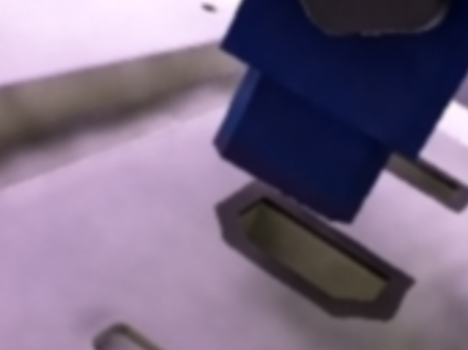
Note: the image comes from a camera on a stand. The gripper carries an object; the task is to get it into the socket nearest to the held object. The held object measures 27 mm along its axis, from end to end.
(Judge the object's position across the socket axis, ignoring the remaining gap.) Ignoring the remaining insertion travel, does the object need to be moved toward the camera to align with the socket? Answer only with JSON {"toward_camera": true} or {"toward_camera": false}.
{"toward_camera": false}
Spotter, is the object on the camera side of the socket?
Yes
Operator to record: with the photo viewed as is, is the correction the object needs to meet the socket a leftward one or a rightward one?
Rightward
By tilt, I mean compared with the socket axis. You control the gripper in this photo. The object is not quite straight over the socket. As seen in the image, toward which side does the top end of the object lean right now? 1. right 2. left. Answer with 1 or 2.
1
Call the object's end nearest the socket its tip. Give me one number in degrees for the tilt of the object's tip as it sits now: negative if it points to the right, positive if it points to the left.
+2.7°
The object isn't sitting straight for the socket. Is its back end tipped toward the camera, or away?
Away
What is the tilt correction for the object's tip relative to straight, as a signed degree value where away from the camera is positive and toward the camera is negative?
+4.4°
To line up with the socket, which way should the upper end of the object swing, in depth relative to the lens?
Toward the lens
